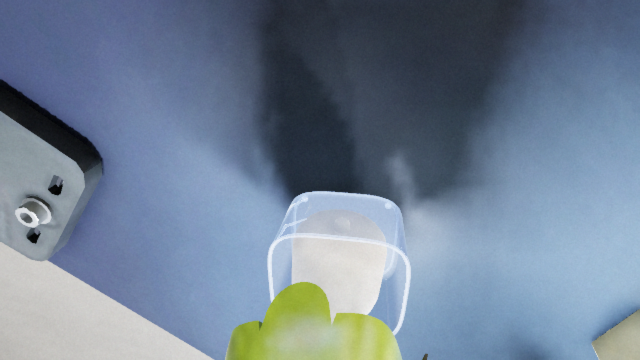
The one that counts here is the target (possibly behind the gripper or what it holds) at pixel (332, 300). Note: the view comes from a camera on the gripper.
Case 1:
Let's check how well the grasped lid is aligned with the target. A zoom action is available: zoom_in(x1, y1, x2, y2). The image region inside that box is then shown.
zoom_in(250, 200, 410, 360)
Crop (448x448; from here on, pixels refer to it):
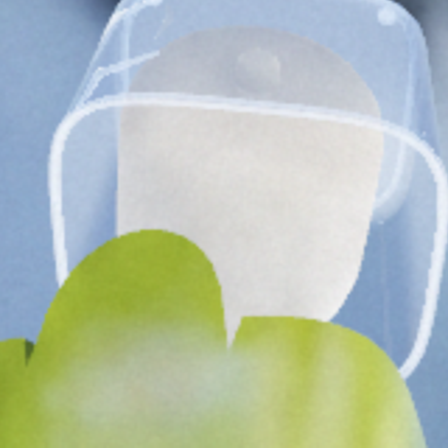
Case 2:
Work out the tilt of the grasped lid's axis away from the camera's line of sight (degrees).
60
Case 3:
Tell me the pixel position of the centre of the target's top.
(230, 280)
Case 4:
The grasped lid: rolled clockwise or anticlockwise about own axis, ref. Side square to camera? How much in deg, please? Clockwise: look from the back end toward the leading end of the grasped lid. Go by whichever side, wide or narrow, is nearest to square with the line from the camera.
18° anticlockwise
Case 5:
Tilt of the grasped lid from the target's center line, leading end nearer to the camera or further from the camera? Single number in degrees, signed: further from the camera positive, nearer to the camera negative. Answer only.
-8
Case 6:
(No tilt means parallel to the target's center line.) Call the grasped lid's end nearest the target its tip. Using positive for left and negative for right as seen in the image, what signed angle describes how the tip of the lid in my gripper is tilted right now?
5°
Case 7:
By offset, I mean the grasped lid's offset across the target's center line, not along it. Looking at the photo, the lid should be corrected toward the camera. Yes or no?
No
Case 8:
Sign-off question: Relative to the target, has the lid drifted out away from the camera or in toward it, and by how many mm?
In toward the camera, 2.4 mm
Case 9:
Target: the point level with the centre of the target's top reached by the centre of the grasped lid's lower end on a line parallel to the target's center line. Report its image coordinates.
(226, 264)
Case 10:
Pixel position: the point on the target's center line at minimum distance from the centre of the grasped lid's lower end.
(215, 380)
